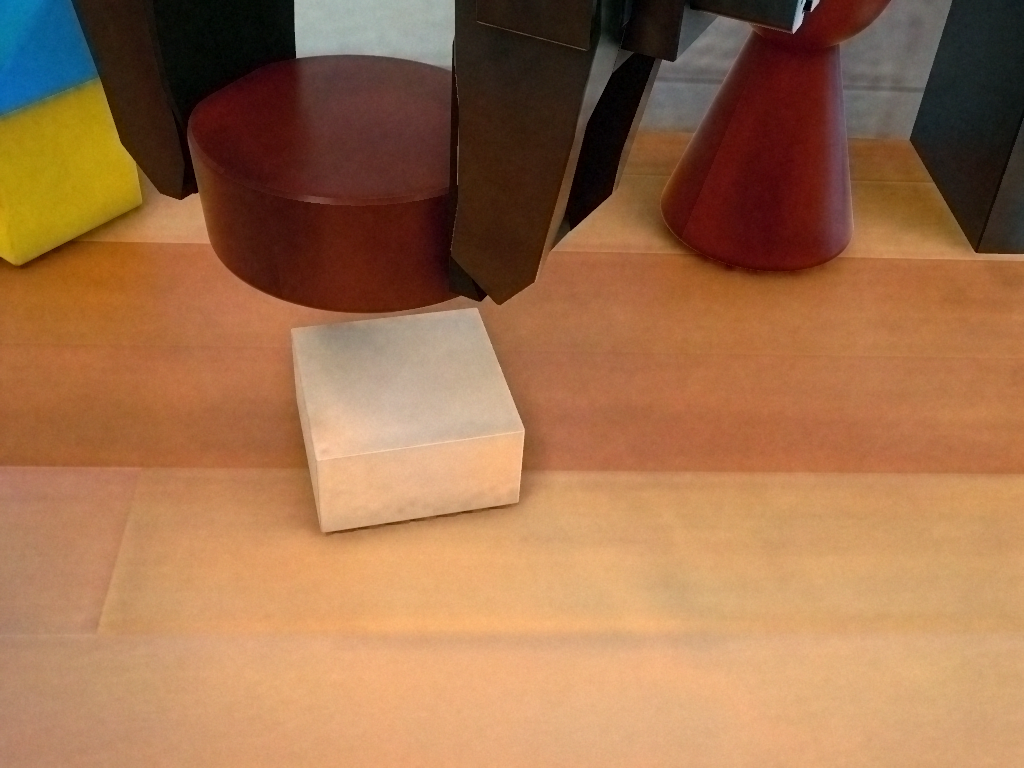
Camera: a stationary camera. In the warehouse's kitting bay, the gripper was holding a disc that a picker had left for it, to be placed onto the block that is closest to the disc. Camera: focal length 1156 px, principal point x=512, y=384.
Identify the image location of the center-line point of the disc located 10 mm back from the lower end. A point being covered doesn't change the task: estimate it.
x=365, y=161
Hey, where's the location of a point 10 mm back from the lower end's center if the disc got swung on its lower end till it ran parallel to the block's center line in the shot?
x=364, y=162
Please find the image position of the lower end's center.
x=366, y=229
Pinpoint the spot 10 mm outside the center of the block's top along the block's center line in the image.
x=402, y=322
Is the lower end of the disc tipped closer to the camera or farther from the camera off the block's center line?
closer
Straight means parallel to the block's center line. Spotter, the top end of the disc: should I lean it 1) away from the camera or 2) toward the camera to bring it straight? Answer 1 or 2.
2
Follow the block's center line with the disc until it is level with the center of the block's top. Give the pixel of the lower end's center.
x=370, y=378
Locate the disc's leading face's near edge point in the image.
x=366, y=318
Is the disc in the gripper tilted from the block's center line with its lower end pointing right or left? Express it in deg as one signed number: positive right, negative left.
-1
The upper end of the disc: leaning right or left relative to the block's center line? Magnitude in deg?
1° right
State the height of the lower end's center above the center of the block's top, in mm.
25.7
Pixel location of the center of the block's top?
x=403, y=376
